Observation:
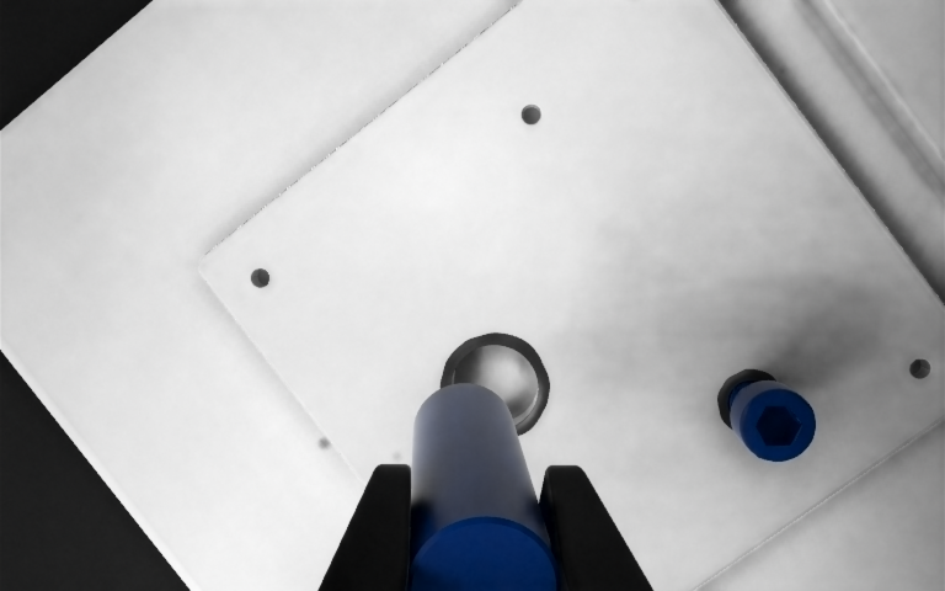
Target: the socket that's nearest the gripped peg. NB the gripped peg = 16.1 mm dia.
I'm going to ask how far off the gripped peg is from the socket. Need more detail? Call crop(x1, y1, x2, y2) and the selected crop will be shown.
crop(270, 240, 620, 590)
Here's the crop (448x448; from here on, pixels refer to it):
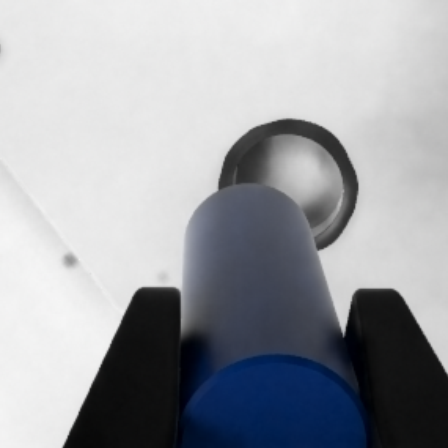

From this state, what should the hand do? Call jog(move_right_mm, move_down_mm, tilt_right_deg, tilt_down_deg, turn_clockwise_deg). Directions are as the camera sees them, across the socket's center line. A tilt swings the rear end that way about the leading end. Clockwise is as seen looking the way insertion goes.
jog(3.5, -0.5, -7, -5, 0)
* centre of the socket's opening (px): x=287, y=189
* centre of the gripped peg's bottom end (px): x=248, y=244
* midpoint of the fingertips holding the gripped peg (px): x=249, y=315
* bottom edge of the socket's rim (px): x=287, y=245
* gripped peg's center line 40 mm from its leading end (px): x=267, y=395
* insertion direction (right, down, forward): [0.07, -0.10, 0.99]
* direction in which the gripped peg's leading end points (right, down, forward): [-0.05, -0.18, 0.98]
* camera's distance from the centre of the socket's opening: 17.0 cm

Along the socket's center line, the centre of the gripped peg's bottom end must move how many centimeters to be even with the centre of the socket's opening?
Unclear from nearly end-on: roughly 1.90 to 3.70 cm. A side view would settle it.
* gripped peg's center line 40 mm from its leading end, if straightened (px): x=211, y=357
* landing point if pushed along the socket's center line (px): x=264, y=192
